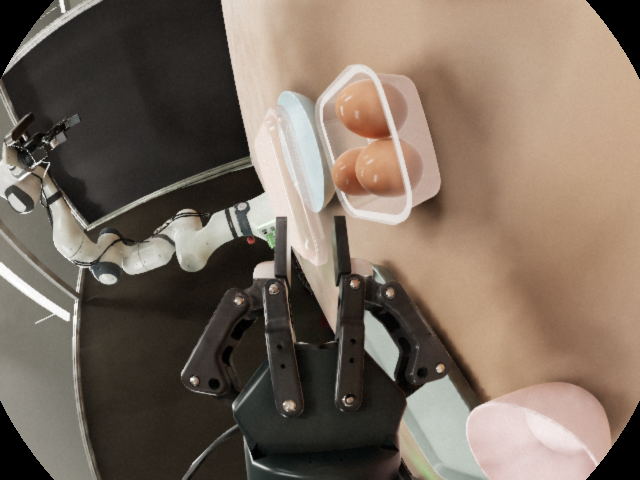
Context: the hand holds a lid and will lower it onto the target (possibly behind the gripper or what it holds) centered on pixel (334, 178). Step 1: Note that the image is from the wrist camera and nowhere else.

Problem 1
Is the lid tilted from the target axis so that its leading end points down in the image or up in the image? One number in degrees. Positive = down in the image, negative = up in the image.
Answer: 0
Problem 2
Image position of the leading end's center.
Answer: (290, 186)
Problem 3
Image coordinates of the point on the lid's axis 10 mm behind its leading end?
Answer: (276, 190)
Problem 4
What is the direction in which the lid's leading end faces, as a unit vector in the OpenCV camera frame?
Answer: [0.91, -0.34, 0.25]
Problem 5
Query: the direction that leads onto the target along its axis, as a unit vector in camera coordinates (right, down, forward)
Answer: [0.91, -0.34, 0.24]
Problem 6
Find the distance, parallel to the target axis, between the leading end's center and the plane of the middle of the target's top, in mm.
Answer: 33.9 mm
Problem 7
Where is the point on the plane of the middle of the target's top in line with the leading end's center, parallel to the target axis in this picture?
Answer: (332, 173)
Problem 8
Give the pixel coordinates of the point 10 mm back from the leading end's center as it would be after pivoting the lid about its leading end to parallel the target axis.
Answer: (276, 190)
